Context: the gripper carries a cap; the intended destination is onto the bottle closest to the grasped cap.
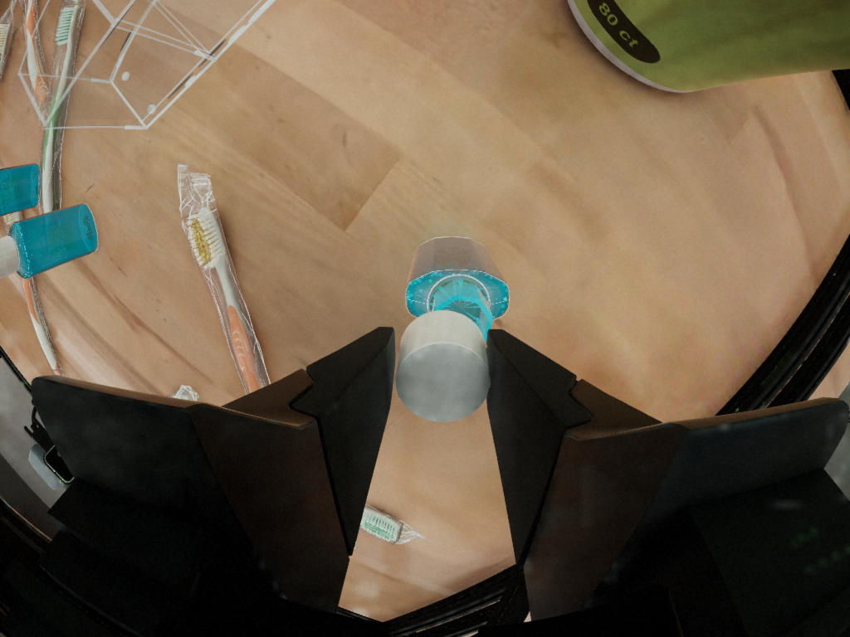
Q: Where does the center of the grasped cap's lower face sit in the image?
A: [442, 349]
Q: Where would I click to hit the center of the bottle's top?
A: [461, 324]
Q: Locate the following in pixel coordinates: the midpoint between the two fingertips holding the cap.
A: [443, 351]
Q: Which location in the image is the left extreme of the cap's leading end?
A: [400, 351]
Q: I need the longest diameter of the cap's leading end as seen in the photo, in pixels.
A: 85
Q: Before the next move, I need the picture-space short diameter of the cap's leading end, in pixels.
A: 75
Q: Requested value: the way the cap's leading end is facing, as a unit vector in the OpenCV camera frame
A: [0.04, -0.38, 0.92]
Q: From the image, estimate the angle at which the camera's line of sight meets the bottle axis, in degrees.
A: 24
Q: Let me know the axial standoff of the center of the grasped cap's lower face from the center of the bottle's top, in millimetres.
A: 6
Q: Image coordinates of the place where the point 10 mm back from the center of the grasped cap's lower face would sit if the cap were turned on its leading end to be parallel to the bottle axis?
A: [443, 367]
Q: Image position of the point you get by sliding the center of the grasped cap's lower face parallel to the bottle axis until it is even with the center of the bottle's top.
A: [442, 338]
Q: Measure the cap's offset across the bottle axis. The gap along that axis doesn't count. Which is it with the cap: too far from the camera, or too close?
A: Too far from the camera, 4 mm.
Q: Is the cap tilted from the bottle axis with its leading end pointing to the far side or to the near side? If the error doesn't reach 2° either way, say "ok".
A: ok
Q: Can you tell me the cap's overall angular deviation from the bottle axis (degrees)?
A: 0
